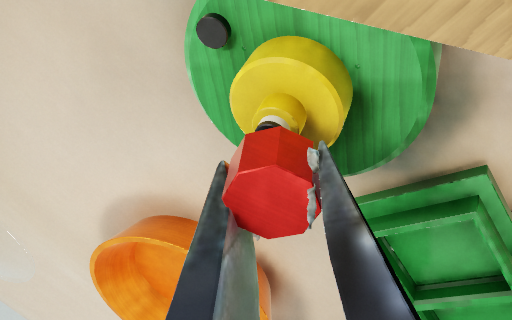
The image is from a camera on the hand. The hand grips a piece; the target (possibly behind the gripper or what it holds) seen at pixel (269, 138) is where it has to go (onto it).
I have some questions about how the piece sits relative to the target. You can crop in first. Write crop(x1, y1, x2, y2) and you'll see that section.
crop(220, 130, 360, 270)
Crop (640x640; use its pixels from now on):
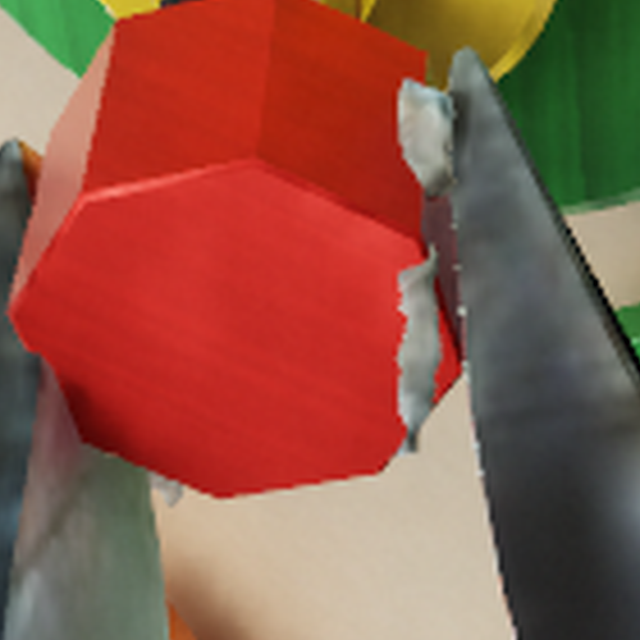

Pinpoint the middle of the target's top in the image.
(227, 39)

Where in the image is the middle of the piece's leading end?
(259, 150)

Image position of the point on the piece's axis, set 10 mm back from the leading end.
(244, 277)

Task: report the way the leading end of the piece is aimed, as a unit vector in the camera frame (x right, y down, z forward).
[0.11, -0.61, 0.79]

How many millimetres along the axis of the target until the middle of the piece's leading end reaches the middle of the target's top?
3.1 mm

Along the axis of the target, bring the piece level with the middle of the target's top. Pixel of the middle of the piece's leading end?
(277, 113)

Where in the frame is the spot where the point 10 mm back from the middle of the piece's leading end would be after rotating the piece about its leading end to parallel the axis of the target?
(196, 279)

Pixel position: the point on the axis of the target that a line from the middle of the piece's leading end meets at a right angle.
(208, 75)

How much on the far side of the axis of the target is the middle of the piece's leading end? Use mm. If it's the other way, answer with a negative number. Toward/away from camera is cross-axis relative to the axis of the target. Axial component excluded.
3.1

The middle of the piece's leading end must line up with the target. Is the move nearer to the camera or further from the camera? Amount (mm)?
nearer, 3.1 mm

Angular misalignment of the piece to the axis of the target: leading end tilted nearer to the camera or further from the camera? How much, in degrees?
further, 7.8 degrees

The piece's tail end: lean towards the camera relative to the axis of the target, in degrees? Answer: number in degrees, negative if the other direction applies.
7.8

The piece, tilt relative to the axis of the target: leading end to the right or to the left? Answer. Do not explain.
left

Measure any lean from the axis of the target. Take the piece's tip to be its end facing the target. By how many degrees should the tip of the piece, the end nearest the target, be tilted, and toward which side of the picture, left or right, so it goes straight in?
11.4° to the right
